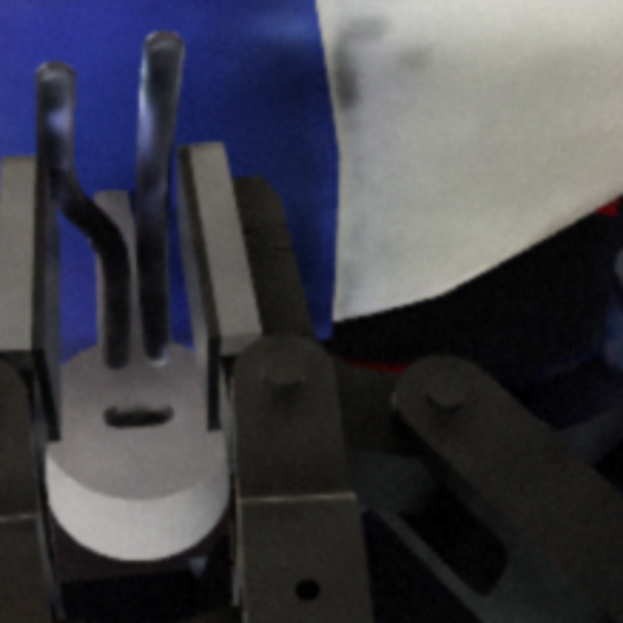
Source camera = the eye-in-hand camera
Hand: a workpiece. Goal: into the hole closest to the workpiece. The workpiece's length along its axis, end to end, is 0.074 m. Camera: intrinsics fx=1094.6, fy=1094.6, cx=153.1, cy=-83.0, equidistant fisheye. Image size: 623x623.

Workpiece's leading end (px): [137, 363]
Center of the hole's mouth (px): [138, 415]
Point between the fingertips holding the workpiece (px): [117, 225]
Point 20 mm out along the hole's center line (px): [138, 354]
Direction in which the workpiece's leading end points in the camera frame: [0.00, 0.85, 0.53]
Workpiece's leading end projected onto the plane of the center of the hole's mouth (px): [137, 401]
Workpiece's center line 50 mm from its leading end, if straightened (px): [137, 168]
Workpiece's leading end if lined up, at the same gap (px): [138, 377]

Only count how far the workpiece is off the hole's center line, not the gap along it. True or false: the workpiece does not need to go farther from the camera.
True

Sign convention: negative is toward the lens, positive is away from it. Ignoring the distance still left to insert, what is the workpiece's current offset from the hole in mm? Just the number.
3

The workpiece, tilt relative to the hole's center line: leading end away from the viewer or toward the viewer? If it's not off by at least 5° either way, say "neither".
neither
